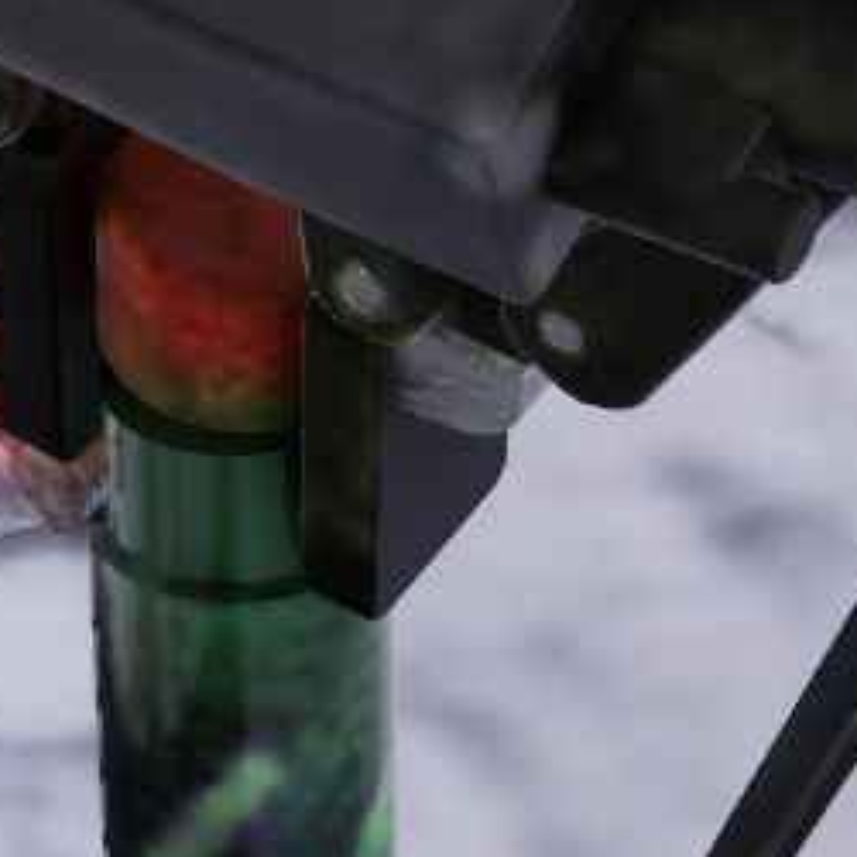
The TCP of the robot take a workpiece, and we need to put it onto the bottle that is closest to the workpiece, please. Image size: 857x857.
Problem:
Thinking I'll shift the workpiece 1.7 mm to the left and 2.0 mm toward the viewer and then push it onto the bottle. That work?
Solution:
No. Tilt the workpiece's top 12° away from the viewer, pivoting on its leading end. Then make that move, and push it straight on.
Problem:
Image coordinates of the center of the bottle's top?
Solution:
[234, 375]
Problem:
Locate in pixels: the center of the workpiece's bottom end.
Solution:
[254, 320]
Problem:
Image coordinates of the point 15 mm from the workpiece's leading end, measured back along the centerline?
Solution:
[253, 192]
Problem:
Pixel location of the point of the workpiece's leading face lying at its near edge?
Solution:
[257, 436]
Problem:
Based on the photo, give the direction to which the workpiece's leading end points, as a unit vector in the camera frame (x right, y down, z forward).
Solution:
[-0.01, 0.66, 0.75]
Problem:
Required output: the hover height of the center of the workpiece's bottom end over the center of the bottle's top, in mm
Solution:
4.0 mm
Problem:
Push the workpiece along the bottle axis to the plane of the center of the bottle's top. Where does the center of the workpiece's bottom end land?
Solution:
[255, 360]
